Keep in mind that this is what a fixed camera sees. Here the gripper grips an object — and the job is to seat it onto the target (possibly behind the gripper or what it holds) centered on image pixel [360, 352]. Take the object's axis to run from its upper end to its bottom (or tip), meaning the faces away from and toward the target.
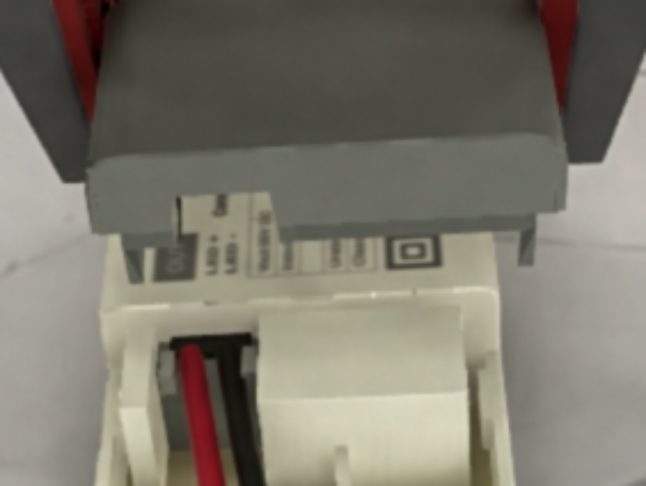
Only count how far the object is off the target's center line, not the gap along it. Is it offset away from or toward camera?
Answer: Away
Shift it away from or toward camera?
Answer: Toward
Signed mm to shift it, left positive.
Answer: -2.0 mm
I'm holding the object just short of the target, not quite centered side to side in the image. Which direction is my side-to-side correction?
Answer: Rightward.
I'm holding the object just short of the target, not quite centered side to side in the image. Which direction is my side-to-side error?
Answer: Leftward.
